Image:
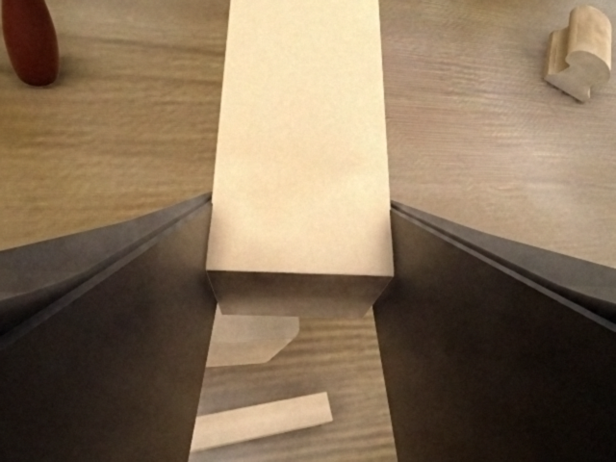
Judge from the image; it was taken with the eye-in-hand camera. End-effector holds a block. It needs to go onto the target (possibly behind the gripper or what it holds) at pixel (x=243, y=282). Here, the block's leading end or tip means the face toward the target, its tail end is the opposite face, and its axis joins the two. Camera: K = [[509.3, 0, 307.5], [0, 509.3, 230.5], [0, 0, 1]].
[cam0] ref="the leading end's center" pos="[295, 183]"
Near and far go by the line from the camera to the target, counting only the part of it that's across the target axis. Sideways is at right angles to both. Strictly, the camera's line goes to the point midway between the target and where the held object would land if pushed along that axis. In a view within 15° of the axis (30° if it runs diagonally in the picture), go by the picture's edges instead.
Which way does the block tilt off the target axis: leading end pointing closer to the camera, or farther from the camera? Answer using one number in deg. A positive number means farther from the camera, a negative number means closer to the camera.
10
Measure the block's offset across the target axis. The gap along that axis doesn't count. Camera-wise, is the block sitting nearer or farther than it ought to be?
farther
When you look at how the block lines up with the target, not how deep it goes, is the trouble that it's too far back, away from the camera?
Yes
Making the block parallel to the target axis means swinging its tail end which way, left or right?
right
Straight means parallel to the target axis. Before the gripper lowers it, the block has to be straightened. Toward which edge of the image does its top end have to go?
Right
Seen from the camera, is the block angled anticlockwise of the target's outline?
No
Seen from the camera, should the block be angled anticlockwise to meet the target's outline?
Yes
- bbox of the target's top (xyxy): [185, 226, 302, 344]
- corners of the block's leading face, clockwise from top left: [240, 71], [355, 77], [362, 319], [221, 315]
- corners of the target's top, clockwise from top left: [185, 226], [289, 229], [302, 338], [187, 344]
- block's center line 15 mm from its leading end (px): [299, 148]
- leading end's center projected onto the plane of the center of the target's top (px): [267, 232]
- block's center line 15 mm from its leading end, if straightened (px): [317, 145]
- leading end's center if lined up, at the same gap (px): [268, 239]
